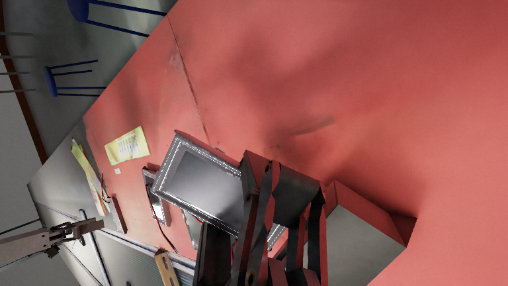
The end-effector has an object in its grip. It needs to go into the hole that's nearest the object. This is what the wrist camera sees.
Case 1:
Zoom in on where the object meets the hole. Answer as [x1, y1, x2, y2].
[80, 16, 350, 286]
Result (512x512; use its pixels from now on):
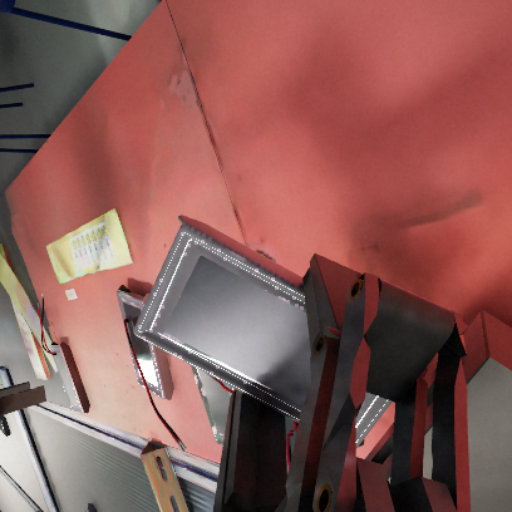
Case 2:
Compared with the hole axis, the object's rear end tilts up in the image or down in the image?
down
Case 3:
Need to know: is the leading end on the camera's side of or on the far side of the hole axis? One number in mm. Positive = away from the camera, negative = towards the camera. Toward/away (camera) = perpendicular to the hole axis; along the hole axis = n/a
0
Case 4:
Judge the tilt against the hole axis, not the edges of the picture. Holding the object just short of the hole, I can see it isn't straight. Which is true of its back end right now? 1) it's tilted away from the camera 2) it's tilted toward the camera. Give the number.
2
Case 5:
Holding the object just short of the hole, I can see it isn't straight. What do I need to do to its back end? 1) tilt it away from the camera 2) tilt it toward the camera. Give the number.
1
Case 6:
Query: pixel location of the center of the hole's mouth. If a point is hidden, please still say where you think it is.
(399, 433)
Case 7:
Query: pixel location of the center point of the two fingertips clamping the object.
(292, 332)
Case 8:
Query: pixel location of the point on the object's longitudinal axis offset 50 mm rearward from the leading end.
(295, 347)
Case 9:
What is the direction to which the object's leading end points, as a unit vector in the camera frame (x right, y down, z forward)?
[0.87, 0.49, 0.06]
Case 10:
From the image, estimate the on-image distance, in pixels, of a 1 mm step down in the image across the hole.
2.4
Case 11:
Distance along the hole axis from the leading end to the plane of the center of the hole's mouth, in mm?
8 mm
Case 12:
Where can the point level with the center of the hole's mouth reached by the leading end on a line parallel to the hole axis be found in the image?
(411, 412)
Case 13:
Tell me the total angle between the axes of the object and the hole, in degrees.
9 degrees
